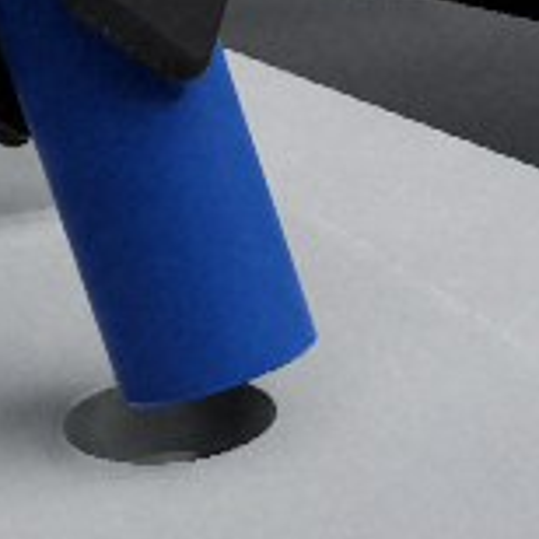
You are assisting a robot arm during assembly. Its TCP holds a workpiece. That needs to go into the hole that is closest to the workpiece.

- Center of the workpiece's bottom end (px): (221,372)
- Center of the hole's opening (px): (169,414)
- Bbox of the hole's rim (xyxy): [65, 373, 275, 461]
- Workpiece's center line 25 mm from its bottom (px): (117,66)
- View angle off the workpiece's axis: 80°
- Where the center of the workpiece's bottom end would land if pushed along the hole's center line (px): (225,424)
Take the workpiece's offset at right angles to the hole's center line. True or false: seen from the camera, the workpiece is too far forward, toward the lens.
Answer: True
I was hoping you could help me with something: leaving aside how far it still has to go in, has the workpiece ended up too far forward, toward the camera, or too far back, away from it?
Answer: forward
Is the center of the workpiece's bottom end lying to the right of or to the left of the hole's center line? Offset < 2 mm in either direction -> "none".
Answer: Right
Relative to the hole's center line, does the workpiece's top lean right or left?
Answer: Left
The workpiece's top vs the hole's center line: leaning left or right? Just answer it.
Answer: Left
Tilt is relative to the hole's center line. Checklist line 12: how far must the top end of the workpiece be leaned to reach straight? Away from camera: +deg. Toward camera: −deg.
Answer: -12°
